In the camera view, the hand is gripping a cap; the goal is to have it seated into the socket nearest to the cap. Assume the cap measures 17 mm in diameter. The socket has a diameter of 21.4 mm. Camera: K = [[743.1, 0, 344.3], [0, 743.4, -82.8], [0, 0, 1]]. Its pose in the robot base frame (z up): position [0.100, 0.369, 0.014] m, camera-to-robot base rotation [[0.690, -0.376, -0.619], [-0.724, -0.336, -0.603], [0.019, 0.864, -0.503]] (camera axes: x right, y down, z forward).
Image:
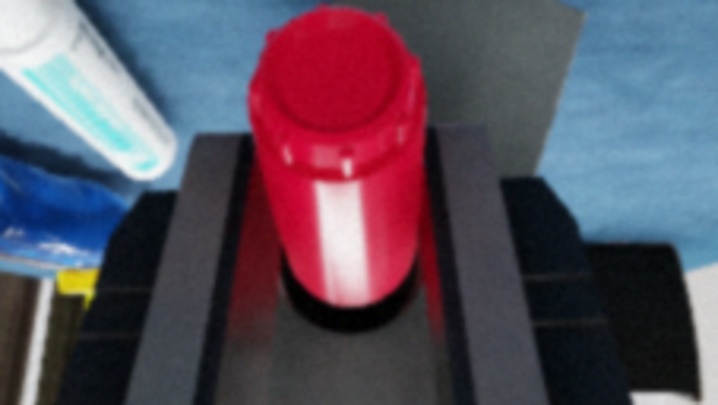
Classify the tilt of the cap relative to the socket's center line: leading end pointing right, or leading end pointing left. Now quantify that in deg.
Right, 3°
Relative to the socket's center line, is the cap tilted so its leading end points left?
No
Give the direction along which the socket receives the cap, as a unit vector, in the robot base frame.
[-0.73, -0.68, 0.00]
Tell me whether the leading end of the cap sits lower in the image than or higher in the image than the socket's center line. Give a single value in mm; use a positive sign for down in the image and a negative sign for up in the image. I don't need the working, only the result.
-0.4
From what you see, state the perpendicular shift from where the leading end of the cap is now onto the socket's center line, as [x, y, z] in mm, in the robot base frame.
[0.0, 0.0, 0.4]
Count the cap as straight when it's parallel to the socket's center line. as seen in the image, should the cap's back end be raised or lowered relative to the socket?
it should be lowered.
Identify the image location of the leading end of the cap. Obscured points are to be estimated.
(350, 235)
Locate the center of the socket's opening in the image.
(350, 241)
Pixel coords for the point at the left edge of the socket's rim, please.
(269, 241)
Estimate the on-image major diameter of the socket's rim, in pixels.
176 px
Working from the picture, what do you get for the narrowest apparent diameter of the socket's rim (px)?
162 px
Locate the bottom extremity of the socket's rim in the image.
(350, 334)
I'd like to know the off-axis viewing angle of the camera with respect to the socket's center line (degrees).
7°
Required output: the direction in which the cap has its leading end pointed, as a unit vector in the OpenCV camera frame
[0.04, 0.65, 0.76]
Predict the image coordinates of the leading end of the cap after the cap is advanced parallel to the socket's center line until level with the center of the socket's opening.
(350, 238)
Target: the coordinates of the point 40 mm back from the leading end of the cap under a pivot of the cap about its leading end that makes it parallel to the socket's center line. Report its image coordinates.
(358, 171)
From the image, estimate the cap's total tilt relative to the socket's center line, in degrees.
11°
